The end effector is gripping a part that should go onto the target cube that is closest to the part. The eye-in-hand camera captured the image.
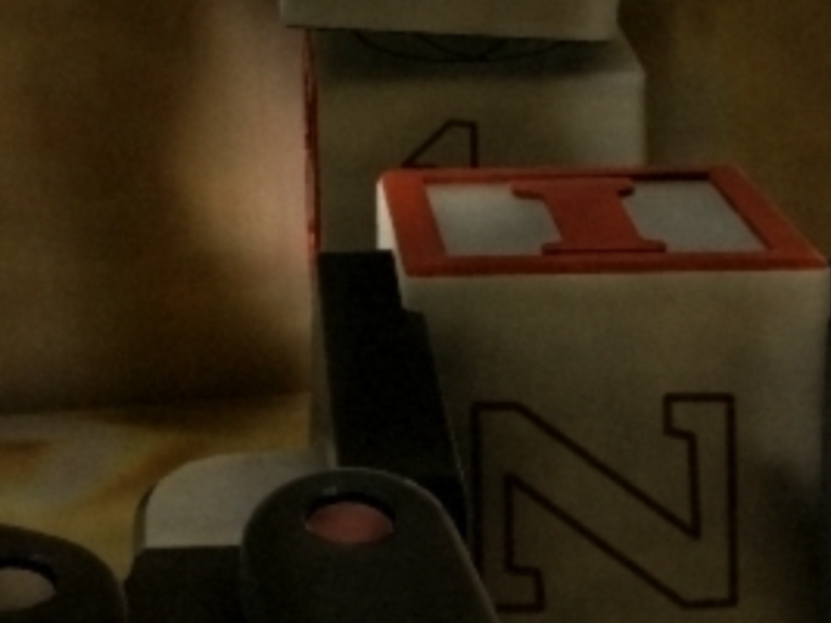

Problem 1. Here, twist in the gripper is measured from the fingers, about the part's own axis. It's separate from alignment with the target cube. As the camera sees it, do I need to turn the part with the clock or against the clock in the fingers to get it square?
with
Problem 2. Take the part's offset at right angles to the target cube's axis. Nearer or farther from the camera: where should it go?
nearer
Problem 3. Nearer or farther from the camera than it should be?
farther
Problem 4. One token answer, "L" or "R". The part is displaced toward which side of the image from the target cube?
R
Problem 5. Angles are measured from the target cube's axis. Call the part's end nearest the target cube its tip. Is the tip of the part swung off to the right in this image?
No.
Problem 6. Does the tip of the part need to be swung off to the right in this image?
Yes.
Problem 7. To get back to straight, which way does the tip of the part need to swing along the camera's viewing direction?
Toward the camera
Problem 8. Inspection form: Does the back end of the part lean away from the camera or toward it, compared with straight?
The back end leans 7° toward the camera.
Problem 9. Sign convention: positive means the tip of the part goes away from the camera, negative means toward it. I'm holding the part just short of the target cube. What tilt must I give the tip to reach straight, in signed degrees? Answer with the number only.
-7
